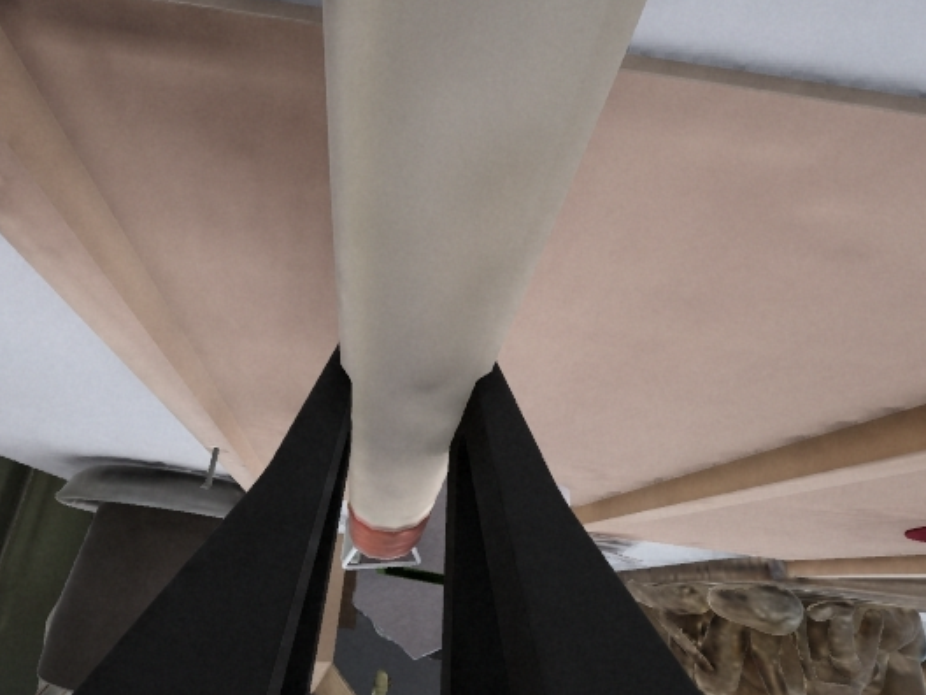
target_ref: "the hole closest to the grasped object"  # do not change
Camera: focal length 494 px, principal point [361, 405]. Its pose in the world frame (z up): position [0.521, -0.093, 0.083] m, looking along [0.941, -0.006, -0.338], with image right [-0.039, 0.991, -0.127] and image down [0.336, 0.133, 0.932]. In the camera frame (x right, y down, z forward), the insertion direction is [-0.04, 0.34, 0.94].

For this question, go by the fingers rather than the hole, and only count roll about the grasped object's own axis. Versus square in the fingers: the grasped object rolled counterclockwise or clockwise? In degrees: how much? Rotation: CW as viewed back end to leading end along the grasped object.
Counterclockwise, 9.8°
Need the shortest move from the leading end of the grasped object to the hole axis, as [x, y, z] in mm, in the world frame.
[0.0, 20.1, 1.7]
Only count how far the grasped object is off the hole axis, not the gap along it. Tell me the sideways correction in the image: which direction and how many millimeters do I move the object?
Right, 19.7 mm
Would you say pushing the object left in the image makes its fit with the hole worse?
Yes
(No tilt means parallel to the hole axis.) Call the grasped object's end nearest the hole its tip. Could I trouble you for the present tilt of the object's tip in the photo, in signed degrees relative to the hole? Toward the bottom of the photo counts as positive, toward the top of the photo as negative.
+9.9°
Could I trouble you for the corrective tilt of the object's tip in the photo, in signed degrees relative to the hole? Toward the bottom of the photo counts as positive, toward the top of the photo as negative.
-9.9°
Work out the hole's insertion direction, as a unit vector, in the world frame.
[1.00, 0.00, 0.00]
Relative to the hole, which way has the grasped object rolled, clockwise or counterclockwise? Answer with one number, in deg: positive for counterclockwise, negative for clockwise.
13.0
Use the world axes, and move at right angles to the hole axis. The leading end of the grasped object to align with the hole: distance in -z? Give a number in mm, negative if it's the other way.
-1.7
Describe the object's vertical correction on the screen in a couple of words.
Move it down
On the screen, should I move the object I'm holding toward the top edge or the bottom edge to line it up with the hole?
bottom
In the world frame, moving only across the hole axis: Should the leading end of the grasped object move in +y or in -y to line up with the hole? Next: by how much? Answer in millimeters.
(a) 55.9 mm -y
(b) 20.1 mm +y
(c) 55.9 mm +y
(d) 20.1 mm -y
b
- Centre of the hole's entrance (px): [424, 576]
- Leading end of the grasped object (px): [380, 565]
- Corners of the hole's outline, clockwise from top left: [385, 564], [465, 579], [464, 588], [383, 573]
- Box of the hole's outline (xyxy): [383, 564, 465, 588]
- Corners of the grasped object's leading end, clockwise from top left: [346, 565], [413, 561], [414, 566], [346, 570]
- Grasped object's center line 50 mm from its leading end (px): [386, 535]
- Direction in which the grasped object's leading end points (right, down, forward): [-0.01, 0.49, 0.87]
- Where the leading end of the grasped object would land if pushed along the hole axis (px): [380, 566]
